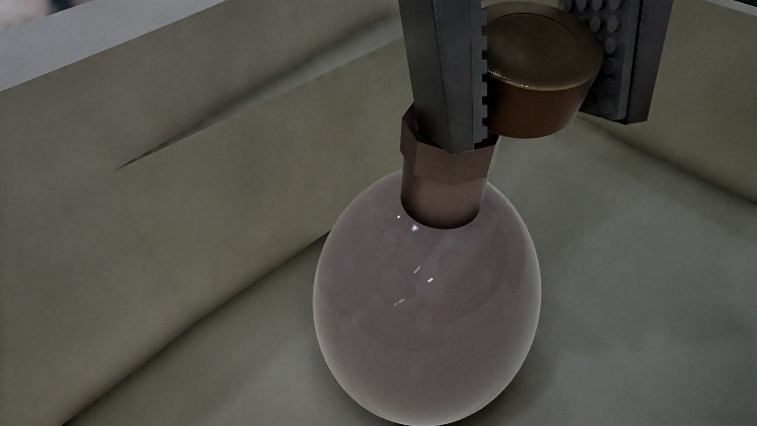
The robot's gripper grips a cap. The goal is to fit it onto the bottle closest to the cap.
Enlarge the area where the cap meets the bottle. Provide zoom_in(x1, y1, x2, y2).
zoom_in(310, 0, 650, 340)
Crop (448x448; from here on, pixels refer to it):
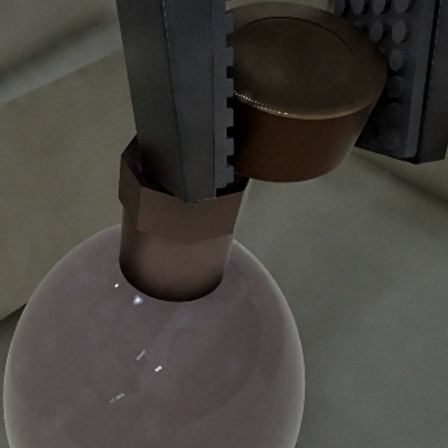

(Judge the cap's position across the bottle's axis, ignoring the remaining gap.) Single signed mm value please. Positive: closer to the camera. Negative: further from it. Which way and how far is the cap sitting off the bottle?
-8.1

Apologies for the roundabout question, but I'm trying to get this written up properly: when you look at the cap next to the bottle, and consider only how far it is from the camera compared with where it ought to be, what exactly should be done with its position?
Move it closer to the camera

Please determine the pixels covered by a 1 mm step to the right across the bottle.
5.7

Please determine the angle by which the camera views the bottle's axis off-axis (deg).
54.5

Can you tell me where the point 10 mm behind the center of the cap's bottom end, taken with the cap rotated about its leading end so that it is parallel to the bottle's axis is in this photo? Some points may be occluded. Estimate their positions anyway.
[281, 70]

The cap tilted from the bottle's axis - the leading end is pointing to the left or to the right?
Left

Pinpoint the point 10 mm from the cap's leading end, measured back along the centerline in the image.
[284, 75]

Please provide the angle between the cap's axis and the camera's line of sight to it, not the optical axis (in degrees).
51.2

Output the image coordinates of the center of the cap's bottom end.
[267, 124]

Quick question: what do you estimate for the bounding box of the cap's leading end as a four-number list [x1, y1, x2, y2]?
[183, 71, 351, 185]

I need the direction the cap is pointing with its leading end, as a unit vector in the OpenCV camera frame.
[-0.02, 0.55, 0.83]

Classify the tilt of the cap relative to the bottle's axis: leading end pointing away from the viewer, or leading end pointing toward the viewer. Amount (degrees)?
7.7 degrees away

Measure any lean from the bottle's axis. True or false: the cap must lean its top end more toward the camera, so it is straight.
False
